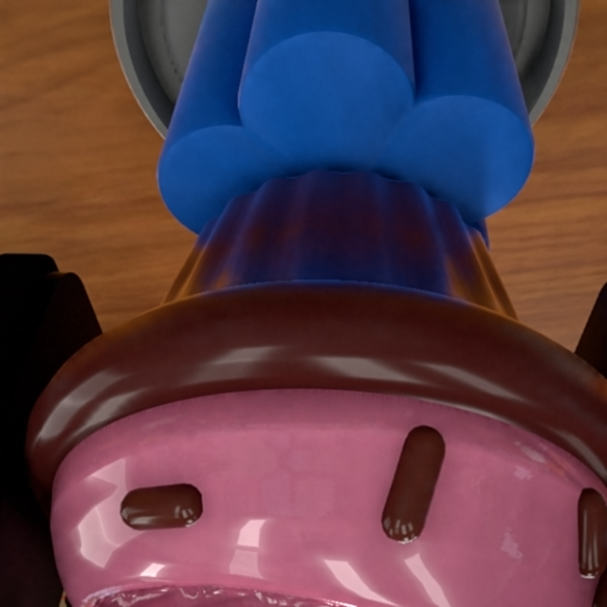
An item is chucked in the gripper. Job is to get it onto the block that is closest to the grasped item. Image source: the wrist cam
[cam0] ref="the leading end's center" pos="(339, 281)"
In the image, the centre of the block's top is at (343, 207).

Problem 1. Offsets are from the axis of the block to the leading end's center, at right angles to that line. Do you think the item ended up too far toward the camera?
No

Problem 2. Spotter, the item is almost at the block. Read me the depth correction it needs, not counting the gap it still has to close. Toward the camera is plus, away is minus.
+9.4 mm

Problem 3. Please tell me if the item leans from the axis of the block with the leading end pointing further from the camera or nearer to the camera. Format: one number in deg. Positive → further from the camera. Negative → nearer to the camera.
0

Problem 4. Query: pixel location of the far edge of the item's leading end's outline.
(336, 368)

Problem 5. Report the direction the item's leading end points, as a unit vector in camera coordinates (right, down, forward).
[0.07, -0.76, 0.65]

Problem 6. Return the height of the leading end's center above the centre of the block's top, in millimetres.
1.9 mm

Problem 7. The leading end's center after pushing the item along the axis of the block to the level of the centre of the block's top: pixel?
(339, 269)

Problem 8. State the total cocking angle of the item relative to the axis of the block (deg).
0°
